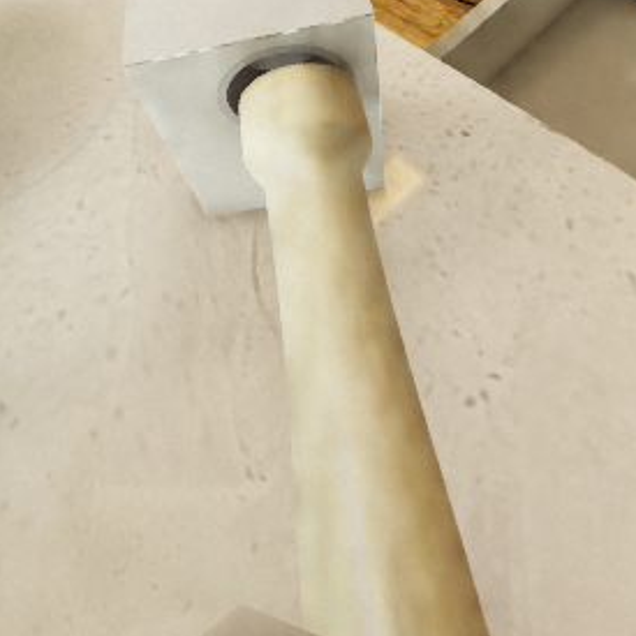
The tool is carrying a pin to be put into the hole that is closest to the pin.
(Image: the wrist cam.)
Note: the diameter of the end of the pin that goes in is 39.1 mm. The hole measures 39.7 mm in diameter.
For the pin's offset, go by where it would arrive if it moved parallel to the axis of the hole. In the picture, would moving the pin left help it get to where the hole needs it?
Yes
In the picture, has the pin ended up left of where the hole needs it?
No
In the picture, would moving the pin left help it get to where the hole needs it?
Yes
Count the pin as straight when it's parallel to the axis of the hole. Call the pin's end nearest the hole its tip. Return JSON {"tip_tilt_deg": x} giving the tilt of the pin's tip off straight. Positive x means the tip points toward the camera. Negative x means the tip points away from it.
{"tip_tilt_deg": 4}
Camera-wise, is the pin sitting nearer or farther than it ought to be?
nearer
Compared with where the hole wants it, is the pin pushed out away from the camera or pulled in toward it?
Pulled in
